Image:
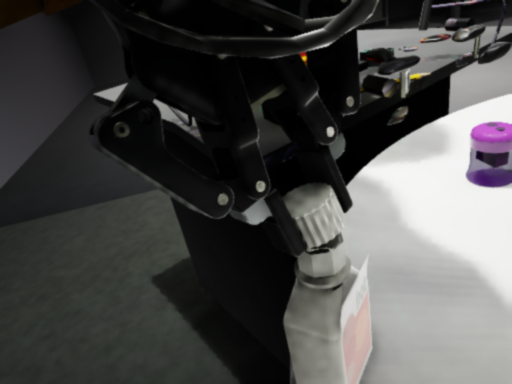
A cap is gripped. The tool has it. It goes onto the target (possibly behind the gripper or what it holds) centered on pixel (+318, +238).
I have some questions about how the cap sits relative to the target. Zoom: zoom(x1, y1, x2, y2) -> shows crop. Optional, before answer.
zoom(270, 180, 380, 290)
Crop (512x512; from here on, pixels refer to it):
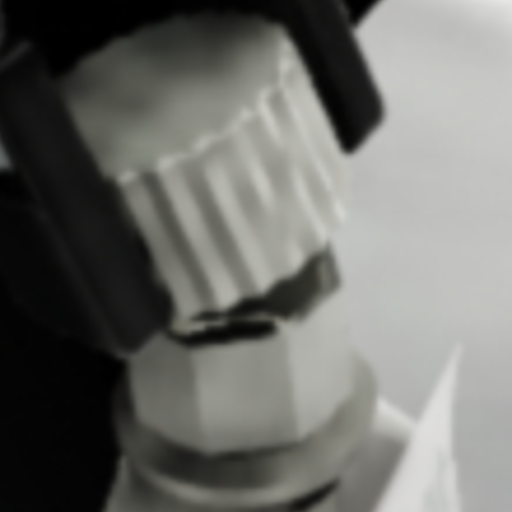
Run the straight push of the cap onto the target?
Not yet. Tilt the cap's back end 15° right and 2° towards the camera, pivoting on its bottom. Move the cap 3.8 mm away from the camera. Then push it straight on.
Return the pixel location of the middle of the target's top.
(225, 273)
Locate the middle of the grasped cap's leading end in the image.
(212, 225)
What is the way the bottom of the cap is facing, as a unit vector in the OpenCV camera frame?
[0.43, 0.82, 0.39]
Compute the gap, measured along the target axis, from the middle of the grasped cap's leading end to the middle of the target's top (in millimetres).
9.8
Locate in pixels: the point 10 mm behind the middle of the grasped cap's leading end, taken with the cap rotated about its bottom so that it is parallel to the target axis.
(202, 151)
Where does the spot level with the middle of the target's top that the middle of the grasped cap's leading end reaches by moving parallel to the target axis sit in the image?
(221, 294)
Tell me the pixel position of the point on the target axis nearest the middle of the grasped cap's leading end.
(216, 205)
